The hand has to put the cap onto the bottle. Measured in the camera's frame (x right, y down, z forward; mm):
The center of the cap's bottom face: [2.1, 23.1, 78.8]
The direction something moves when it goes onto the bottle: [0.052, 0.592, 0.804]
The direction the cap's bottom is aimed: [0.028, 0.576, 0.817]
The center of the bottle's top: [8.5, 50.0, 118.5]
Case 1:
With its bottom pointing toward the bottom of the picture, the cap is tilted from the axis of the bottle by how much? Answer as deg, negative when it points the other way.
-1

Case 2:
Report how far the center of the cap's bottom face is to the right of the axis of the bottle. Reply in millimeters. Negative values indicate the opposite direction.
-3.9

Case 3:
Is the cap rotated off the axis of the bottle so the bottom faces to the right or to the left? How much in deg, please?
Left, 1°

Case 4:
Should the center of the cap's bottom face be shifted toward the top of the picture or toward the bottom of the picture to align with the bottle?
Up
